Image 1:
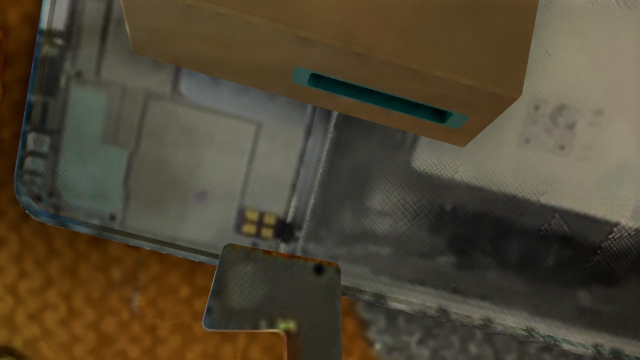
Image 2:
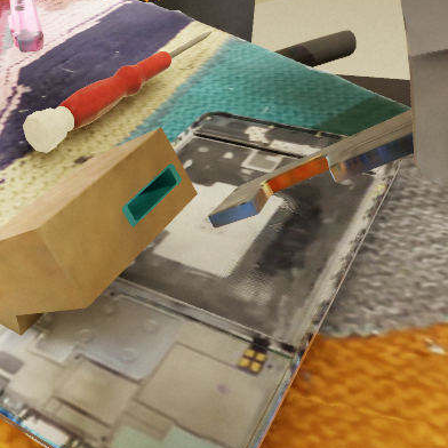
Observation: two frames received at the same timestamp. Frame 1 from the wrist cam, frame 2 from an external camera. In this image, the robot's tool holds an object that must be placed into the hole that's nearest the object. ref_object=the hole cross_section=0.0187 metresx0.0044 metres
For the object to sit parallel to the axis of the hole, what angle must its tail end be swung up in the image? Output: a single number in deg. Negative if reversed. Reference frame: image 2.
-7
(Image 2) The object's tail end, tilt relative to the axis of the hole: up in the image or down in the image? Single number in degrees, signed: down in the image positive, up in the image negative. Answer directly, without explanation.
-7
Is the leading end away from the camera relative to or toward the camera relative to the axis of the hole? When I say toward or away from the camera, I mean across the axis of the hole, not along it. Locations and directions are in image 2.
toward
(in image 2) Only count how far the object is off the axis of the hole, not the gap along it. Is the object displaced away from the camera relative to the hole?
No
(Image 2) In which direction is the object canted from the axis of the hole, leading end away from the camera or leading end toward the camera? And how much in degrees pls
10 degrees toward
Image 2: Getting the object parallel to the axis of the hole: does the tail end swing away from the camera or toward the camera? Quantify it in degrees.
10 degrees toward
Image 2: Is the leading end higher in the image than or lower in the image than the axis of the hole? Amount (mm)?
8 mm lower
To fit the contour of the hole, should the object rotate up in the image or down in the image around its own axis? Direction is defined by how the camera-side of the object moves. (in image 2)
down
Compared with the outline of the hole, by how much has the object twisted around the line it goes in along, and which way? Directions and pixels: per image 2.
Clockwise, 5°.
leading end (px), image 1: (278, 248)
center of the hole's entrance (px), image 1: (379, 98)
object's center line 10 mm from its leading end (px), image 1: (274, 328)
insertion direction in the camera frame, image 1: [0.24, -0.93, 0.28]
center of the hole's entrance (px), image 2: (153, 193)
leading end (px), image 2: (221, 209)
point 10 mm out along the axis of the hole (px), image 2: (185, 183)
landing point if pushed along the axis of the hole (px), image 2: (147, 228)
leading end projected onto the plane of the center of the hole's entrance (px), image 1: (317, 97)
